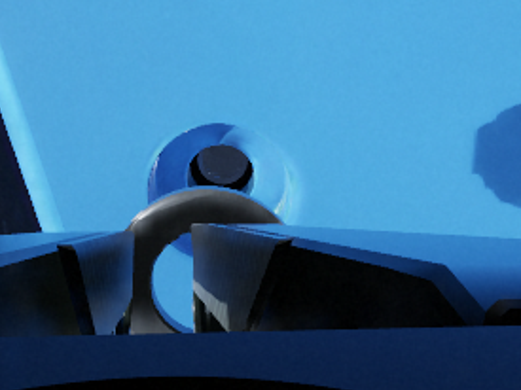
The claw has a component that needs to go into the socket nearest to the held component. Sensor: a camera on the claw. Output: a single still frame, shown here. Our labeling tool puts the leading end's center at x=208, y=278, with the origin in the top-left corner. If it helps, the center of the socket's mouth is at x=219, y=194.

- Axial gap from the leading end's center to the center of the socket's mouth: 77 mm
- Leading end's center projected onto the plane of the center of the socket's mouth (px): x=219, y=153
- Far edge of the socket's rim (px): x=214, y=262
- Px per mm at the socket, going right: 3.6

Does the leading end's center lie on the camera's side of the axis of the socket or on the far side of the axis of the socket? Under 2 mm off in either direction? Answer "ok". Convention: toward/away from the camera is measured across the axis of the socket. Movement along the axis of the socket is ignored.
Camera's side

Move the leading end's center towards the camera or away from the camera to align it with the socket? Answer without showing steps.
Away
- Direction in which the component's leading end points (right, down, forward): [0.03, -0.13, 0.99]
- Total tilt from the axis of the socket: 1.1°
